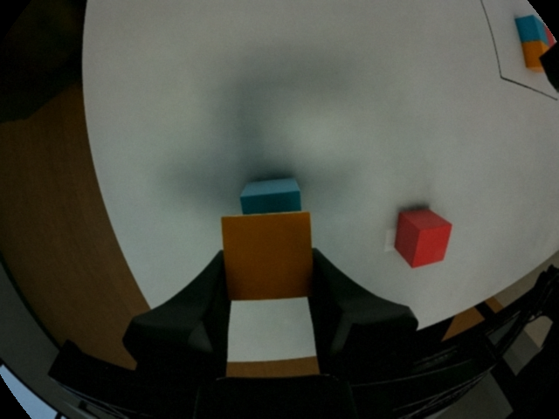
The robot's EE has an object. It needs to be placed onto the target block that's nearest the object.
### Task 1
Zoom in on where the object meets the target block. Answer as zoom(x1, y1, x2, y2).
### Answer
zoom(190, 150, 390, 350)
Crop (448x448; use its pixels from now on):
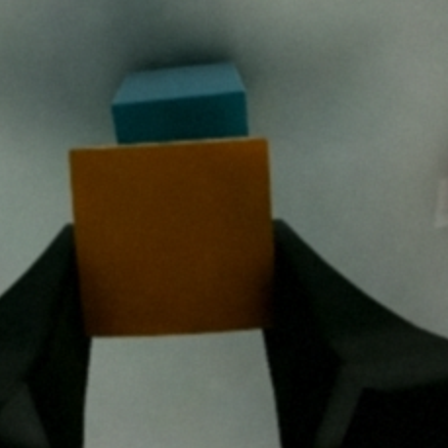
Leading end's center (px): [176, 213]
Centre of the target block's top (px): [185, 160]
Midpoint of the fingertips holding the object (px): [176, 245]
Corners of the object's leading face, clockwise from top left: [100, 145], [245, 137], [251, 278], [111, 285]
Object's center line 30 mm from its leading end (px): [174, 234]
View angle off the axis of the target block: 24 degrees
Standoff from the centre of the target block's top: 20.1 mm
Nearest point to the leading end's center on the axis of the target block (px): [185, 190]
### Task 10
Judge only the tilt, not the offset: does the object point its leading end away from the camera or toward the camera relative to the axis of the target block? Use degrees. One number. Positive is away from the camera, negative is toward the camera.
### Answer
21
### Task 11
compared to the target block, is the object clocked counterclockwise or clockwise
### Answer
clockwise
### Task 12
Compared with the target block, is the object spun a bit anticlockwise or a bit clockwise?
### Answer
clockwise
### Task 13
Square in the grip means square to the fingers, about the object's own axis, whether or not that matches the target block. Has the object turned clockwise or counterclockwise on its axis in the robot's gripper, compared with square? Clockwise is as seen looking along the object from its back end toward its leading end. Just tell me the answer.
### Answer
Counterclockwise
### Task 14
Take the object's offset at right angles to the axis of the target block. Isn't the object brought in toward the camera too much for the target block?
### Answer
No
